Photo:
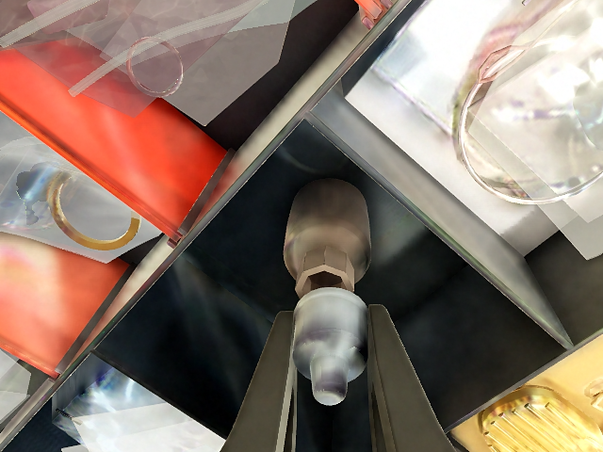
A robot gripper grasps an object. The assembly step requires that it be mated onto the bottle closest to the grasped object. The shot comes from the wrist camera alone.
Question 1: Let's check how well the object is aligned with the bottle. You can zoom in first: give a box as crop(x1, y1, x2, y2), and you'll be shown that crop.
crop(220, 210, 460, 450)
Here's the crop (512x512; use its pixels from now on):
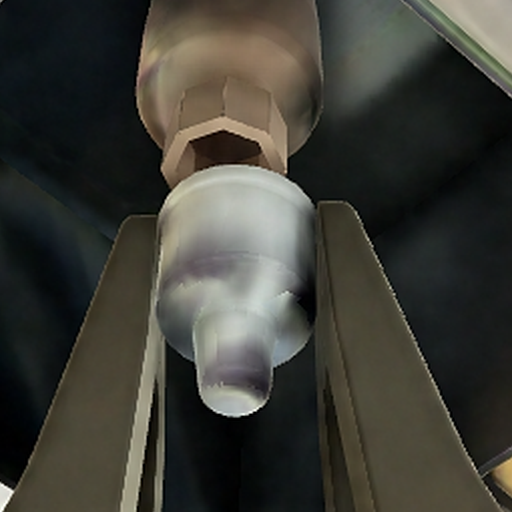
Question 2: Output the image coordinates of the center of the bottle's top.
(223,170)
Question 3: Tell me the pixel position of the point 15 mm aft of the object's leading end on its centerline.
(236,338)
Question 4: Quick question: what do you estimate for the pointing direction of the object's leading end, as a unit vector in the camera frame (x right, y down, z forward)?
[0.07, -0.55, 0.83]
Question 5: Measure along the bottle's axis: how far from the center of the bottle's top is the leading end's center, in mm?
1.2 mm
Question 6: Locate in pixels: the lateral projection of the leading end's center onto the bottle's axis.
(222,177)
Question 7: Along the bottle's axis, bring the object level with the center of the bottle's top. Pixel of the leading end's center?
(240,218)
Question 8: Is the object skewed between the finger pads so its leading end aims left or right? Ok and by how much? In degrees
2° right
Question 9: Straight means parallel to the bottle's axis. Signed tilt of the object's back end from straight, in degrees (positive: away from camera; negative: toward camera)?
+6°
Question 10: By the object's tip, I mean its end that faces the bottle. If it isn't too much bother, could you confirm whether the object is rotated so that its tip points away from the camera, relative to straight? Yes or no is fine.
No
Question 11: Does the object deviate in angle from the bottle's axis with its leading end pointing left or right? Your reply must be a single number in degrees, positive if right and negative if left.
-1
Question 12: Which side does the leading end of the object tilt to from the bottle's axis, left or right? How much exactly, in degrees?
1° left
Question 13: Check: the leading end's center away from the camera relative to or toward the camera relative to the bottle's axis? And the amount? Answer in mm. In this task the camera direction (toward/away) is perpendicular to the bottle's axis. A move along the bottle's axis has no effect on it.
5.9 mm away
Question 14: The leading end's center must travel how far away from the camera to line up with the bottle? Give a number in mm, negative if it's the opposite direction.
-5.9
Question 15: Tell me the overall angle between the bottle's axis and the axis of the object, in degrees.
6
